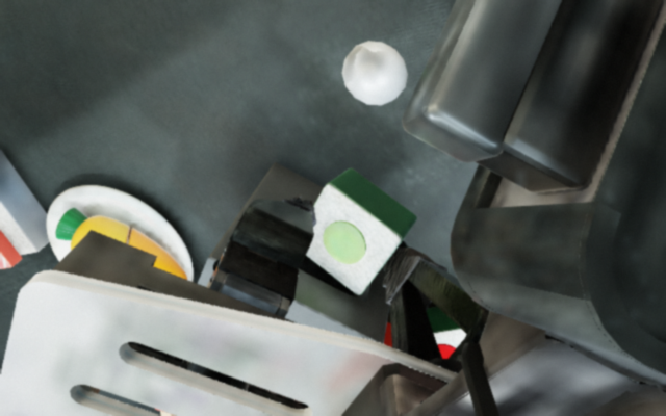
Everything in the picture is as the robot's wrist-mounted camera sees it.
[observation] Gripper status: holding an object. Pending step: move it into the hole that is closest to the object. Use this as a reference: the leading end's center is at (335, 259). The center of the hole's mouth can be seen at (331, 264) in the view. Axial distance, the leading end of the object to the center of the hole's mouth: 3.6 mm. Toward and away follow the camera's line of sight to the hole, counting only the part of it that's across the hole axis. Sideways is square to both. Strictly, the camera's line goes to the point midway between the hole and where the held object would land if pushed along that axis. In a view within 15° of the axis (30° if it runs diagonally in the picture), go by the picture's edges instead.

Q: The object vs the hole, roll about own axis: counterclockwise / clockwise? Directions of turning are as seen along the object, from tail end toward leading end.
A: clockwise
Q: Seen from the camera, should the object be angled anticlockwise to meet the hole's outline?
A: Yes
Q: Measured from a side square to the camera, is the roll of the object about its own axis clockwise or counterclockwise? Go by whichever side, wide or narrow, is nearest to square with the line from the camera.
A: clockwise
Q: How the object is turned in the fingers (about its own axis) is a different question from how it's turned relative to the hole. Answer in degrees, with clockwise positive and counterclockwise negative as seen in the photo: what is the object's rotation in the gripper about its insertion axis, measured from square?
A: +23°
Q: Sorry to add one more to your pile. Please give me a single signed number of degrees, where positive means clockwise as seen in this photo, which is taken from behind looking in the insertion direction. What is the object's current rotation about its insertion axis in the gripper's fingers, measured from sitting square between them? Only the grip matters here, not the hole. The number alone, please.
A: 23
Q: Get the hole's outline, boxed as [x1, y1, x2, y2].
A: [284, 227, 374, 304]
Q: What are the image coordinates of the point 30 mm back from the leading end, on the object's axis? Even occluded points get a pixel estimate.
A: (366, 212)
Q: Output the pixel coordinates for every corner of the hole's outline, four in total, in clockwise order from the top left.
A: (300, 227), (374, 266), (366, 304), (284, 261)
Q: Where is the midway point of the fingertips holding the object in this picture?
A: (350, 226)
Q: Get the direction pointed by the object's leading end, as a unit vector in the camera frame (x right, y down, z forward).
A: [-0.43, 0.72, 0.55]
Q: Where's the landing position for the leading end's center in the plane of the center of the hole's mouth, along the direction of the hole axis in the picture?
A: (332, 264)
